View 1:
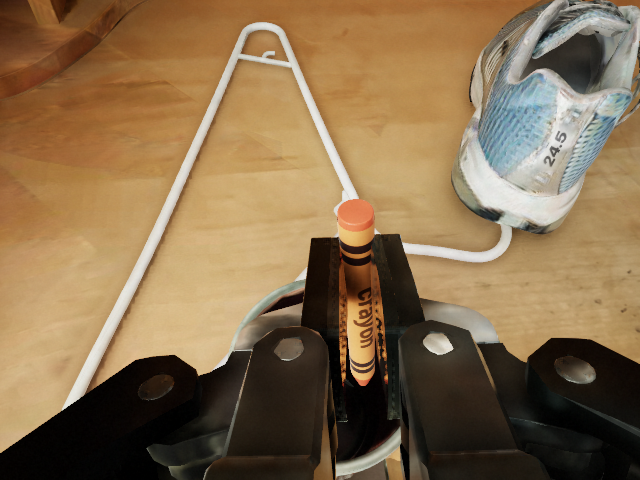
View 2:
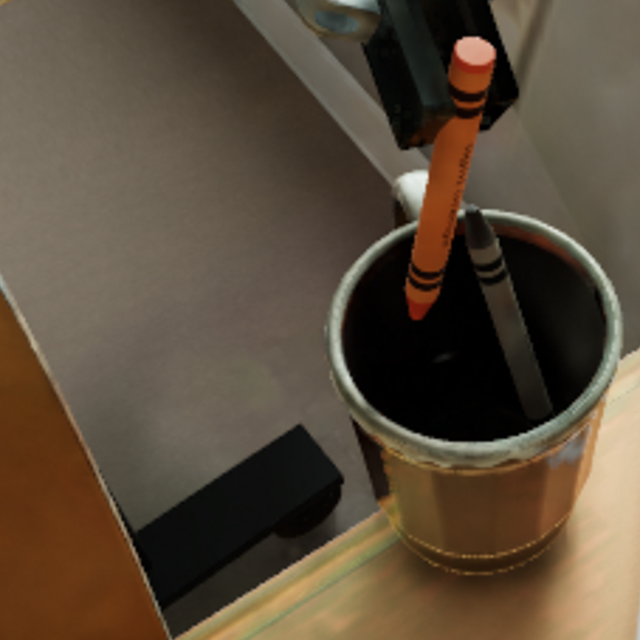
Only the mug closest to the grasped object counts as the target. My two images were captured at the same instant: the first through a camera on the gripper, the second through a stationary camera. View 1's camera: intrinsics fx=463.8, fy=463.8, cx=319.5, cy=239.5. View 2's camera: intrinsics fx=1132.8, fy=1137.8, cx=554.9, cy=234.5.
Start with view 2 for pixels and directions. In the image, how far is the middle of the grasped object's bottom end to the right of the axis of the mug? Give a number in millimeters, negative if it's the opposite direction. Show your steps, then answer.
Leading end at (416, 315), mug at (474, 321)
Gap along the axis ≈ 1.0 mm
Pushed straight in, it lands at (416, 317)
Its miss has a component of 57.0 px to the left
Scale that way ≈ 4.03 px/mm
Offset = 57.0 / 4.03 = 14.1 mm
So: -14.1
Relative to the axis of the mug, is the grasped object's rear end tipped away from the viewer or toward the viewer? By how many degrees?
toward, 2°
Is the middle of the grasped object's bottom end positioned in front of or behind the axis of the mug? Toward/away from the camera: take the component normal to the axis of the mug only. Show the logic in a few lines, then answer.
View 2: leading end at (416, 315), mug at (474, 321)
View 1: leading end at (363, 382), mug at (328, 363)
Let g be the gap along the axis, d the offset away from view 2's camera, and s the offset to the right in view 2
s ≈ -14.1 mm
In view 2 it looks 1.9 mm out along the axis: 0.57 g + 0.82 d + 0.04 s = 1.9
In view 1 it looks -3.4 mm out along the axis: 0.35 g - 0.93 d + 0.12 s = -3.4
Solving: g = 1.1 mm, d = 2.2 mm
So: behind
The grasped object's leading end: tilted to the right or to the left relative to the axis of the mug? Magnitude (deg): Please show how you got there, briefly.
Leading end at (416, 315)
50 mm back along its center line: (445, 185)
If it were straight, that would be at (402, 180)
The difference has a component of 41.9 px to the right
At about 4.68 px/mm, that's 41.9 / 4.68 = 9.0 mm
Its rear end leans asin(9.0 / 50) = 10° that way, so its leading end points to the left
So: left, 10°
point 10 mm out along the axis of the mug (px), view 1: (330, 352)
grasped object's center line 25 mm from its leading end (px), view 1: (361, 350)
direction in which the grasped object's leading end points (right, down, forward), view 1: [0.09, 0.64, 0.76]
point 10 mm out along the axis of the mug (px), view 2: (473, 297)
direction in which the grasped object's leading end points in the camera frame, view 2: [-0.22, 0.61, 0.76]
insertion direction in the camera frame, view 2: [-0.04, 0.63, 0.77]
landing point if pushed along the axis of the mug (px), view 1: (362, 383)
